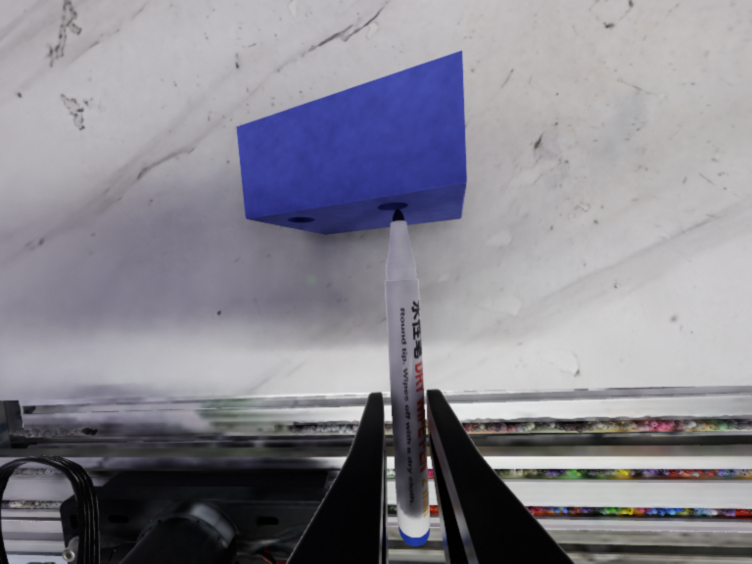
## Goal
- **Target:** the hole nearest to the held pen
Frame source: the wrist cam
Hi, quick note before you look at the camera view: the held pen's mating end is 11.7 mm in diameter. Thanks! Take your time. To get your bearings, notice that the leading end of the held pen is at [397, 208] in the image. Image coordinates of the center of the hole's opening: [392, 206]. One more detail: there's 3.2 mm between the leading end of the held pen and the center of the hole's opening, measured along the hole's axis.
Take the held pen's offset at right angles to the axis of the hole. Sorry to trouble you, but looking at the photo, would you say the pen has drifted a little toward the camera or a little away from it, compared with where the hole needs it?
toward
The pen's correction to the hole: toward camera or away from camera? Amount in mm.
Away from camera, 9.0 mm.
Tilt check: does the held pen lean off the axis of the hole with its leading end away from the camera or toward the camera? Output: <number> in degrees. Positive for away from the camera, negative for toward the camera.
1.5
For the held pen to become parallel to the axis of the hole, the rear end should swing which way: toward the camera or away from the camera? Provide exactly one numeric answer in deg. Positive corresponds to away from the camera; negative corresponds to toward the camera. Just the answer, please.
1.5
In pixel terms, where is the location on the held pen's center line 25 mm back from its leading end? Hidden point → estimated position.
[401, 274]
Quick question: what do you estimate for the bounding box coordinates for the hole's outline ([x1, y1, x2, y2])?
[377, 202, 408, 210]
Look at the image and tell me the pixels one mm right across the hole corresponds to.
2.4
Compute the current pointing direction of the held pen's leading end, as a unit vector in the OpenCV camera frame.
[-0.06, -1.00, -0.04]
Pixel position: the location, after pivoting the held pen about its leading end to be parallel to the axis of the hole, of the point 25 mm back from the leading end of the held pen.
[401, 274]
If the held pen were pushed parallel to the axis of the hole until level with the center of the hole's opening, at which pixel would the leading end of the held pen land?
[397, 200]
